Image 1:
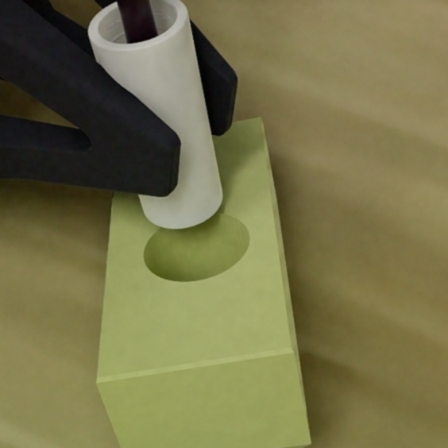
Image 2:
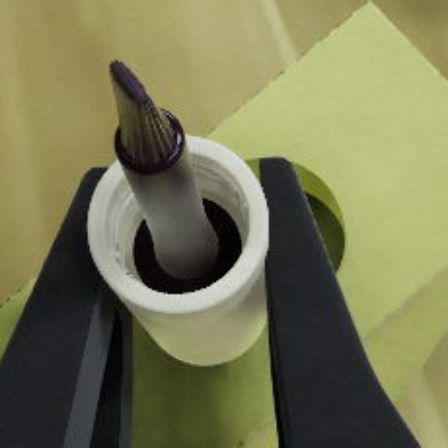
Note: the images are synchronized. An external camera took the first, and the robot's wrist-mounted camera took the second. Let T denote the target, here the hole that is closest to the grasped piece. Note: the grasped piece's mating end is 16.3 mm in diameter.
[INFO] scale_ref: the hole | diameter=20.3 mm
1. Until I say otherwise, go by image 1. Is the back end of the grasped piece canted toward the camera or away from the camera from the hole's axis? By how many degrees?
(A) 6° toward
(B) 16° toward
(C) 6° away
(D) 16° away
A
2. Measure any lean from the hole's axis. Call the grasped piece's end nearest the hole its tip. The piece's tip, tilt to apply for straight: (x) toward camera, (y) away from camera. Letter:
x
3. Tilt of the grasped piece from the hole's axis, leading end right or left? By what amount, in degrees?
0°
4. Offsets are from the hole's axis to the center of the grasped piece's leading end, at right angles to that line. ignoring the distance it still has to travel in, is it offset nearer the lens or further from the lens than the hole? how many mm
further from the lens, 11.1 mm
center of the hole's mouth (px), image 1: [196, 245]
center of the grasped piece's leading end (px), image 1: [183, 201]
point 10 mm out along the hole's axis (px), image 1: [185, 203]
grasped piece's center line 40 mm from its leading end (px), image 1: [138, 24]
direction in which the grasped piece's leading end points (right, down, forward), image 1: [0.16, 0.70, 0.69]
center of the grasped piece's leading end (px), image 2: [206, 300]
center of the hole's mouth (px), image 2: [265, 235]
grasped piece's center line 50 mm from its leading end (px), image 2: [167, 194]
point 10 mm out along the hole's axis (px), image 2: [258, 222]
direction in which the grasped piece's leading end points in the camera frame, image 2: [0.07, 0.39, 0.92]
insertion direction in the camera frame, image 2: [0.14, 0.32, 0.94]
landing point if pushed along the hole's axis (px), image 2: [209, 302]
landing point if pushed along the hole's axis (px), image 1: [185, 213]
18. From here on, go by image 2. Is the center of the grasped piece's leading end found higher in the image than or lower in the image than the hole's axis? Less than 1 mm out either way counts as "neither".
lower
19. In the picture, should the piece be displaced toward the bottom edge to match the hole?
No
